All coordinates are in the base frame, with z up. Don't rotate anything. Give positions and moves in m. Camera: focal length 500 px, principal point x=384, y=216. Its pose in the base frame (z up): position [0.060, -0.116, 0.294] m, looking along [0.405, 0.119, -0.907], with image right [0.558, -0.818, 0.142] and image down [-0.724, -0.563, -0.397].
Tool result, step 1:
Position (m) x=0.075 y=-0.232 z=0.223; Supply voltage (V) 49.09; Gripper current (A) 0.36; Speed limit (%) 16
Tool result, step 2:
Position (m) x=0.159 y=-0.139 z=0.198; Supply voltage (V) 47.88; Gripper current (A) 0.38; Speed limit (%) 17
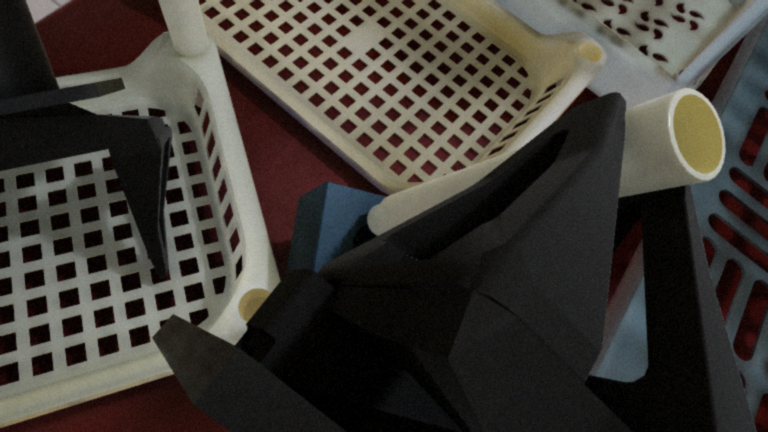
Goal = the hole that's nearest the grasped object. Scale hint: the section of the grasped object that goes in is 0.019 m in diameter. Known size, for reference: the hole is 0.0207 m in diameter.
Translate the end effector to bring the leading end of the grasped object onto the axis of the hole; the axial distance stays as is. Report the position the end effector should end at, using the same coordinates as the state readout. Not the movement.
x=0.148 y=-0.143 z=0.196
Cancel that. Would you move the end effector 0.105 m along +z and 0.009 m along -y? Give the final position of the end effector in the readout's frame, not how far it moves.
x=0.159 y=-0.148 z=0.303
